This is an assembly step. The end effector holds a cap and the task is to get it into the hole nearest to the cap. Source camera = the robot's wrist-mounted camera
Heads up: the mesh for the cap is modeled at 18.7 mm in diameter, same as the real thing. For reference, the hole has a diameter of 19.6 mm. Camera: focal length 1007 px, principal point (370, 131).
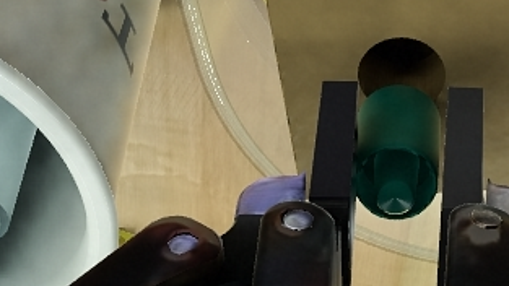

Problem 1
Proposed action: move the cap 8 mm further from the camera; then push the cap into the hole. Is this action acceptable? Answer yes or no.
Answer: No. That move goes the wrong way. Tilt the cap's back end 12 degrees further from the camera, pivoting on its leading end. Move the cap 8 mm nearer to the camera. Then slide it straight in.

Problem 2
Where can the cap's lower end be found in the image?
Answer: (398, 124)

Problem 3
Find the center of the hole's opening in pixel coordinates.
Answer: (401, 75)

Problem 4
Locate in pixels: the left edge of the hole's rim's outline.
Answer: (357, 73)

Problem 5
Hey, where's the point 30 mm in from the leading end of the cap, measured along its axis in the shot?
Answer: (395, 183)

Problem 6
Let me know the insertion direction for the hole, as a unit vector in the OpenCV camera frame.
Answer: [0.05, -0.57, 0.82]

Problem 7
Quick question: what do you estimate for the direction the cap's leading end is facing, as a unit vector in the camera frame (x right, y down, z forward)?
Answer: [0.04, -0.39, 0.92]

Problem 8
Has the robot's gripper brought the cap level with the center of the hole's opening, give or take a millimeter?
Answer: No

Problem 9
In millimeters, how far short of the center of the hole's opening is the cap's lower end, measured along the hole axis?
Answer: 7 mm

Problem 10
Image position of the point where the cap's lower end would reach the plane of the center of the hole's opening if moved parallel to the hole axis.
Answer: (399, 106)

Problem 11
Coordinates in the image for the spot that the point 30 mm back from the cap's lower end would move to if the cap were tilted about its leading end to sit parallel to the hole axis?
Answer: (394, 209)

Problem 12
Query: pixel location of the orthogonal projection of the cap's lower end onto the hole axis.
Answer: (400, 92)
